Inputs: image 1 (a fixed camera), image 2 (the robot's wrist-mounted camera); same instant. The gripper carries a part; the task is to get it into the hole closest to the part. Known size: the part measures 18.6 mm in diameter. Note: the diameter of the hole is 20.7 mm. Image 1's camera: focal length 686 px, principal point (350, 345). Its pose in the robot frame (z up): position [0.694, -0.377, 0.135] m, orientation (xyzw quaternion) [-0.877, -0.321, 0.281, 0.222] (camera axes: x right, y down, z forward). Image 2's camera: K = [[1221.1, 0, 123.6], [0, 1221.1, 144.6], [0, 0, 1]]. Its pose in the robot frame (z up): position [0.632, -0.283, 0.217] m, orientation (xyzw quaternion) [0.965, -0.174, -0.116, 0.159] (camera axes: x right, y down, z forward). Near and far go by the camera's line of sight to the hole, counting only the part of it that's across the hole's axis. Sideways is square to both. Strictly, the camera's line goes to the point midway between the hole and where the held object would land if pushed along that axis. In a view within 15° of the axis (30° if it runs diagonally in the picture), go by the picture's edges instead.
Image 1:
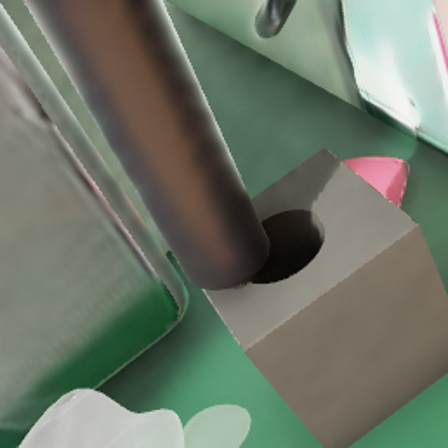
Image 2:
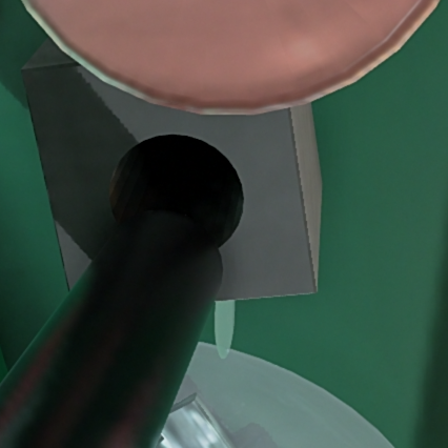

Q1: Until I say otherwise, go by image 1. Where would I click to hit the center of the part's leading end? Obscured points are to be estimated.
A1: (229, 261)
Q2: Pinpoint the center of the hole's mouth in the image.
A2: (279, 245)
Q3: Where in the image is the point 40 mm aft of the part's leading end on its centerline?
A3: (137, 83)
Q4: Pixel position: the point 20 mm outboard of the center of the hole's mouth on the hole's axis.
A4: (233, 172)
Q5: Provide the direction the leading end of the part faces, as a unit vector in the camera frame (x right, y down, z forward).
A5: [0.25, 0.65, 0.71]
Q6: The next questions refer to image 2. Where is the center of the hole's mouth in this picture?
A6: (175, 198)
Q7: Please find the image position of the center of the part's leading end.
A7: (164, 265)
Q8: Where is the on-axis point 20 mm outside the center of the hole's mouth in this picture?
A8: (157, 254)
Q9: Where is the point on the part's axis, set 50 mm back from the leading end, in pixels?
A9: (86, 402)
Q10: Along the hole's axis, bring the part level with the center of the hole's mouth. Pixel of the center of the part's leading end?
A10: (165, 260)
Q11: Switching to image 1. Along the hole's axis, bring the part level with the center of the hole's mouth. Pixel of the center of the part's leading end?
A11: (233, 266)
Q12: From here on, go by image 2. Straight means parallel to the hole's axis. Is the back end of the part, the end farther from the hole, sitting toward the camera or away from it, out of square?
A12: Toward the camera
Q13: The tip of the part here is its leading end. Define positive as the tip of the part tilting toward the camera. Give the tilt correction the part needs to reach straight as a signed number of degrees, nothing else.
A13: 6
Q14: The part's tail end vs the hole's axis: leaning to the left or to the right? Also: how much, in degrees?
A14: left, 4 deg
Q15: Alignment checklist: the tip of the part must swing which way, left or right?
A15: left
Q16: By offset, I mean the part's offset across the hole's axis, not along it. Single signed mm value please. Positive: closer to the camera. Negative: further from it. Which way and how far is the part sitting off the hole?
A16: -10.7
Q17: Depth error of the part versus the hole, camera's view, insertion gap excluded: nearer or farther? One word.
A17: farther
